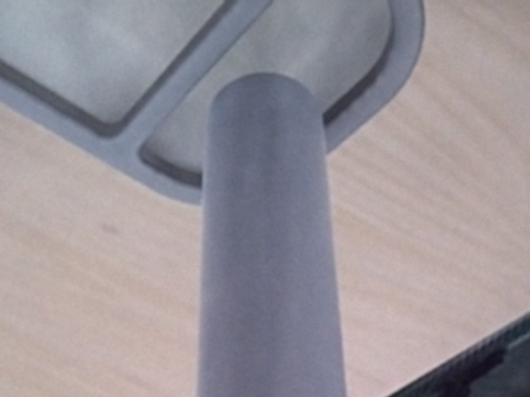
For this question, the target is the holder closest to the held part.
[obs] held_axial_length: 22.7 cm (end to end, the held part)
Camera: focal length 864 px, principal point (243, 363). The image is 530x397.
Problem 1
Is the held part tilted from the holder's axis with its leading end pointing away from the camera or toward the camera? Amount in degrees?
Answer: Away, 1°
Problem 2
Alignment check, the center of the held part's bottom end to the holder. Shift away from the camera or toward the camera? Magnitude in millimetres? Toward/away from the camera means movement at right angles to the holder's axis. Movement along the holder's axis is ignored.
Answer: Toward, 2.0 mm
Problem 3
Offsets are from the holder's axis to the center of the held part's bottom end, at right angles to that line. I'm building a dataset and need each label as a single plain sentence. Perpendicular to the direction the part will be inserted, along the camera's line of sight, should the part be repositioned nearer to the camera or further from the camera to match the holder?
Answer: It should be repositioned nearer to the camera.
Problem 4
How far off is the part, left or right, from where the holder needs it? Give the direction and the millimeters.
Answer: 1.6 mm left
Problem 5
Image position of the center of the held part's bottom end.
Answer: (263, 118)
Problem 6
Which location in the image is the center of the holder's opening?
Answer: (271, 98)
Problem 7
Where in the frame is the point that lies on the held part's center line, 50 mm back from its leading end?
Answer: (268, 297)
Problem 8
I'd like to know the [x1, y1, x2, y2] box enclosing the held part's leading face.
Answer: [207, 68, 321, 162]
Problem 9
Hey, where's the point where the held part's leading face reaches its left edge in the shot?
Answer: (206, 119)
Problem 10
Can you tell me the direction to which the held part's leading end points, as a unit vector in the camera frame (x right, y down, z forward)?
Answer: [0.00, -0.80, 0.59]
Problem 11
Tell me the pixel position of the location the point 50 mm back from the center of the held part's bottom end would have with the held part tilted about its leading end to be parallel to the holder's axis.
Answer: (262, 300)
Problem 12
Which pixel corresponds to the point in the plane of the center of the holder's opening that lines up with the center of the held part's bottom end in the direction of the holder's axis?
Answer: (264, 106)
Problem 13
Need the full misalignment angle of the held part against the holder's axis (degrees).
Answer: 2°
